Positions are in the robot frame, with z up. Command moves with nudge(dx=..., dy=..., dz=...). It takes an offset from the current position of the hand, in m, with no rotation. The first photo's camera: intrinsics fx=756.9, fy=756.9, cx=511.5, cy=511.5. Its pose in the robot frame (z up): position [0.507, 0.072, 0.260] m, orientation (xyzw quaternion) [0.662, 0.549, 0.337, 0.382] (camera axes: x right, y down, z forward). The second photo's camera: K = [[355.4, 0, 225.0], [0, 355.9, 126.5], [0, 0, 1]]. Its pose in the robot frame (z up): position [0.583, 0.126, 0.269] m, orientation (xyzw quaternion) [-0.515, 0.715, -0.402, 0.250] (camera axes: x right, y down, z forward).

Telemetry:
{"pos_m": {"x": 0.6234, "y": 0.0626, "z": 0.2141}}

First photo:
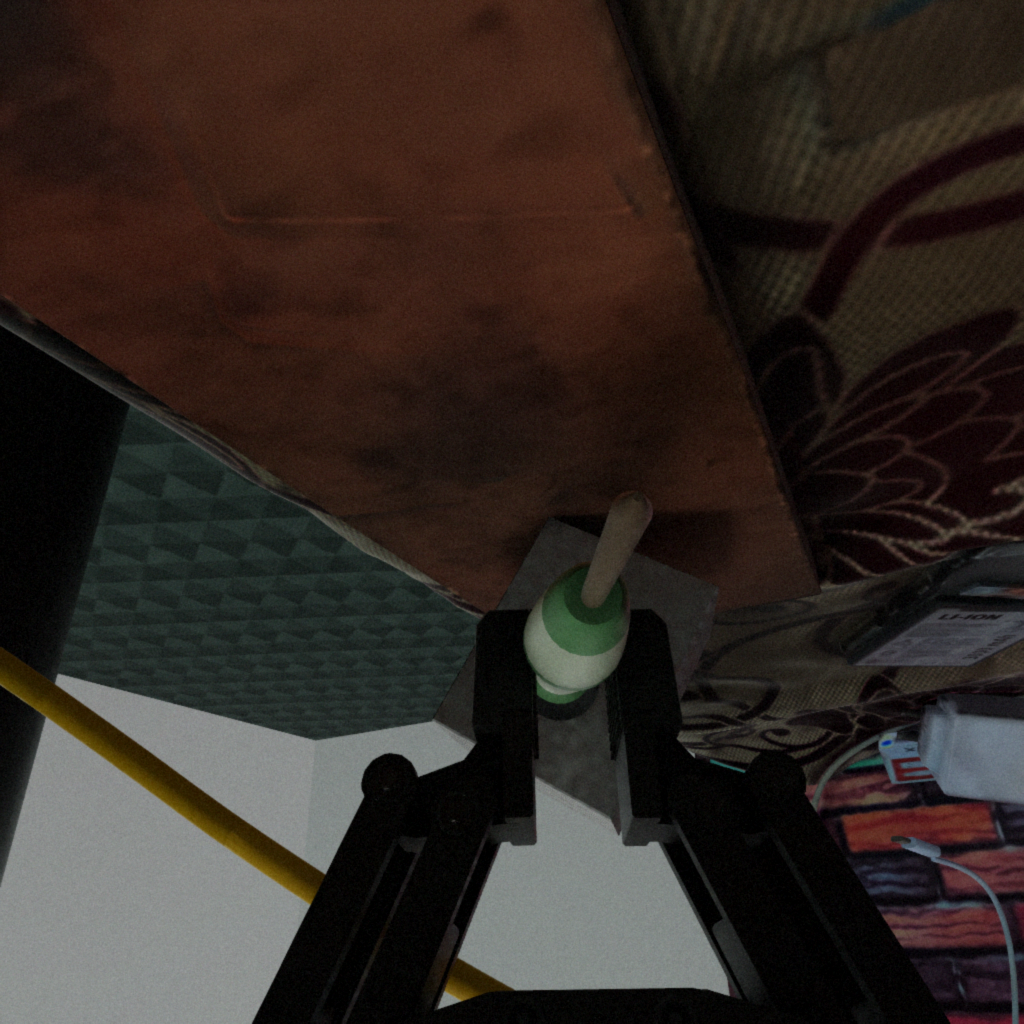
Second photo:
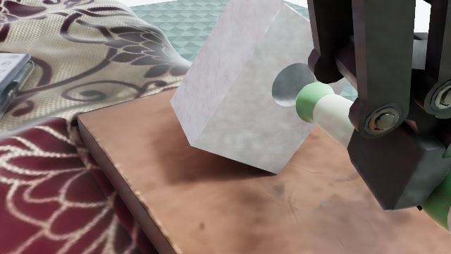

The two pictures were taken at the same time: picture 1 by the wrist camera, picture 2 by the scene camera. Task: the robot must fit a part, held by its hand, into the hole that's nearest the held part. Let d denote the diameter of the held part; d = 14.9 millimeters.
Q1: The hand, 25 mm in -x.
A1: nudge(dx=-0.0250, dy=0.0000, dz=0.0000)
